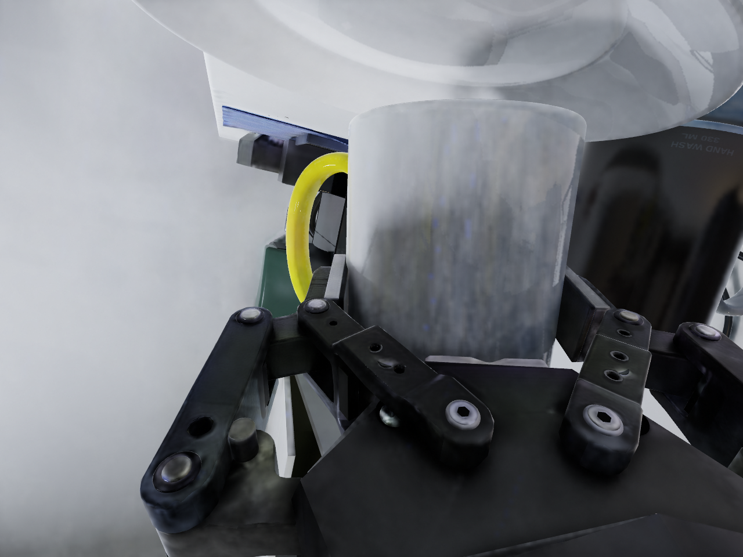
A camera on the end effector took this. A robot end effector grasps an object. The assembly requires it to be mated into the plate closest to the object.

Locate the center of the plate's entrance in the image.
[406, 76]
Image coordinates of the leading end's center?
[460, 124]
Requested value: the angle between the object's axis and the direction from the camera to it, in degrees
80
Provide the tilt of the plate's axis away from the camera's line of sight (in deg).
74
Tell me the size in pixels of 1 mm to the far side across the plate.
0.9
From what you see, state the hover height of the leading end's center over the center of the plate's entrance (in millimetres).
12.9
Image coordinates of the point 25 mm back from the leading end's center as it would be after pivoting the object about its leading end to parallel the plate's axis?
[443, 193]
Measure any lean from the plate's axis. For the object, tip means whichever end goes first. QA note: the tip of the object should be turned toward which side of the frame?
Right
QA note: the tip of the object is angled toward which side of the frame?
Left
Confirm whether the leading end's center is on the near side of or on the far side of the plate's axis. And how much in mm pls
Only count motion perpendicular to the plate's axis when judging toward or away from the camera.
3.7 mm to the near side
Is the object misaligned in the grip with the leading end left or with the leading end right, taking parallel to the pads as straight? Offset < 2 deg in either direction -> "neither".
neither
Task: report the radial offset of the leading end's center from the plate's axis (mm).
23.5
